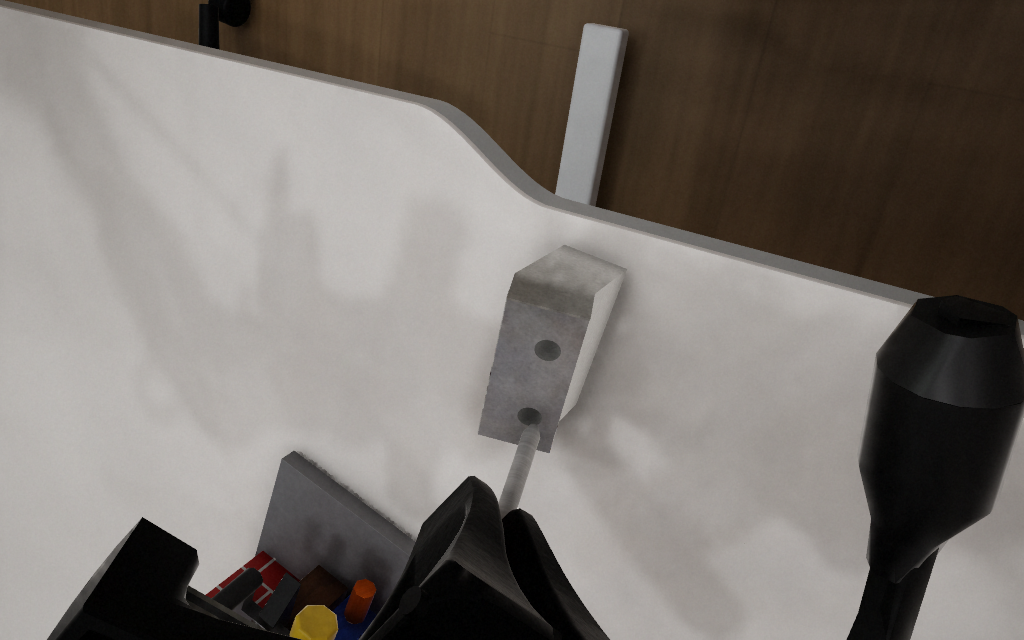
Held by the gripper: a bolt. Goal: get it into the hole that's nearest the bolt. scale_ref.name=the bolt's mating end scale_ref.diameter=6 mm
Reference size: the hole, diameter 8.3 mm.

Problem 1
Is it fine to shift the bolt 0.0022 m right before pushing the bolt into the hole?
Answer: No. That move goes the wrong way. Tilt the bolt's tail end 4° right and 8° closer to the camera, pivoting on its leading end. Move the bolt 0.0022 m left. Then slide it straight in.
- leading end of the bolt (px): x=534, y=426
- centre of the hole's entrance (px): x=529, y=416
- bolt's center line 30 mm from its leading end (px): x=509, y=501
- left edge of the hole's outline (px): x=517, y=413
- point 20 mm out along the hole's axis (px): x=519, y=460
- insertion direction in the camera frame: [0.18, -0.58, 0.79]
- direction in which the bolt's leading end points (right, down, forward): [0.27, -0.66, 0.70]
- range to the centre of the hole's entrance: 25.9 cm
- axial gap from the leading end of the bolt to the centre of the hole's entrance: 0.0036 m
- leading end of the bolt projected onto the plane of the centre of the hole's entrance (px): x=536, y=418
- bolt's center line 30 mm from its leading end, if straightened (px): x=518, y=495
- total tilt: 9°
